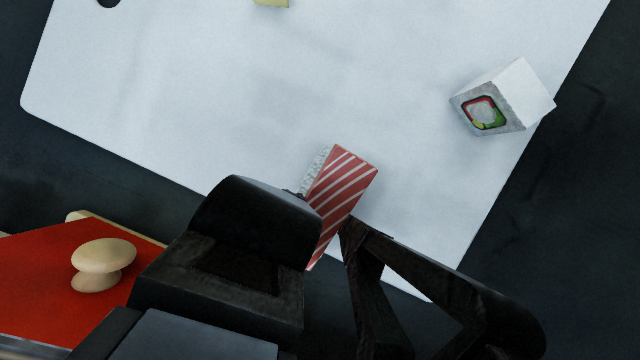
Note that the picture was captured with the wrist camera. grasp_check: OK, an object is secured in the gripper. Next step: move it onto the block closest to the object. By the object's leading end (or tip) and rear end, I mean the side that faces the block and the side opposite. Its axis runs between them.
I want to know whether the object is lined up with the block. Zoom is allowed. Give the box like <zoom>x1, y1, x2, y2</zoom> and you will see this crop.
<zoom>210, 90, 410, 290</zoom>
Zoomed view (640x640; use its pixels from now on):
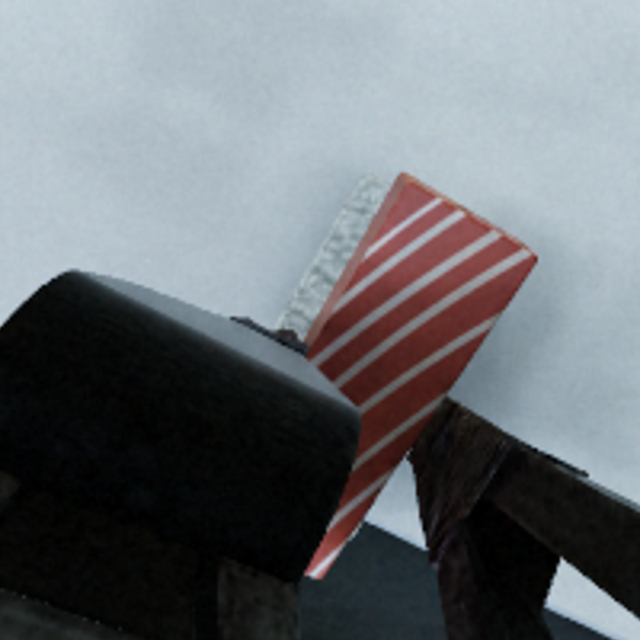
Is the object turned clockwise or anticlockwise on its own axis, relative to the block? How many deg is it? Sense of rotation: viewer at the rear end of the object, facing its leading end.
1 degree anticlockwise
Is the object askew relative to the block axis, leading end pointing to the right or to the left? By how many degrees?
2 degrees left
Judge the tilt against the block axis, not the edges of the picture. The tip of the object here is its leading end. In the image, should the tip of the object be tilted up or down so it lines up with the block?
down
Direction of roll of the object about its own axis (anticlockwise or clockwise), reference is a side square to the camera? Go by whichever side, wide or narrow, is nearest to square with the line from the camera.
clockwise
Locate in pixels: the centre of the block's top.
(356, 362)
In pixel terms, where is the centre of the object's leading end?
(356, 376)
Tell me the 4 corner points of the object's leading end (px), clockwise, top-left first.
(400, 168), (523, 237), (320, 542), (210, 496)
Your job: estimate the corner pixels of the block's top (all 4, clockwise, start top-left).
(361, 167), (521, 259), (351, 546), (196, 462)
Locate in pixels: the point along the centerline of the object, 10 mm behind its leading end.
(358, 403)
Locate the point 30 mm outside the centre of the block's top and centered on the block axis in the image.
(357, 401)
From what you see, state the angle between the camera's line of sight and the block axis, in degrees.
12
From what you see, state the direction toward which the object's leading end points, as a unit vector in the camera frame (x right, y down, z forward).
[-0.04, -0.34, 0.94]
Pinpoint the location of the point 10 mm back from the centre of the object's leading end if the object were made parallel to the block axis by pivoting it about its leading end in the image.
(356, 389)
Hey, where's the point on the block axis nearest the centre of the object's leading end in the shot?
(356, 376)
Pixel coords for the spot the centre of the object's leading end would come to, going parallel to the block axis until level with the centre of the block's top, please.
(356, 362)
